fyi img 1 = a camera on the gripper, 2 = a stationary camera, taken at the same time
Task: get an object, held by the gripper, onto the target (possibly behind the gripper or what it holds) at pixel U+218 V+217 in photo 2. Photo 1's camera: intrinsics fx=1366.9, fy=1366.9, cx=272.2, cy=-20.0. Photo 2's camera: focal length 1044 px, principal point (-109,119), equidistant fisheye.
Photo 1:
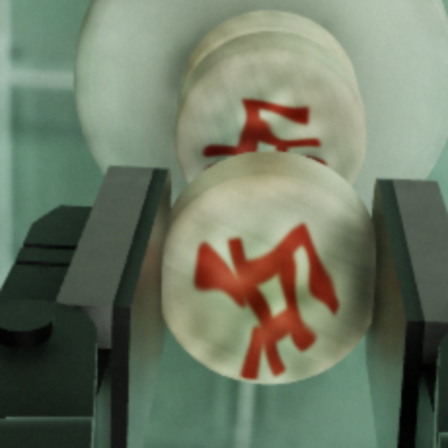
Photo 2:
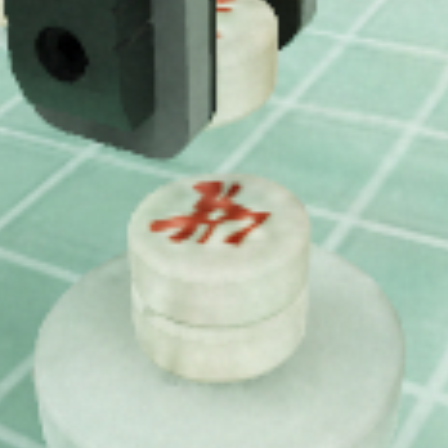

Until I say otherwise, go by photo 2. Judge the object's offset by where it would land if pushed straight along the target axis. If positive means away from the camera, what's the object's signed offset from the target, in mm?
+2 mm

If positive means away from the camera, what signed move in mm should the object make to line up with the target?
-2 mm

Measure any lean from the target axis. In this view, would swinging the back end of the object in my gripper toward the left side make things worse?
No

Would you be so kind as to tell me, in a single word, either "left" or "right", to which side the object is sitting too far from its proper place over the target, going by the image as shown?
left

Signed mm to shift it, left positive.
-4 mm

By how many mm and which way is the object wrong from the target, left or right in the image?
4 mm left
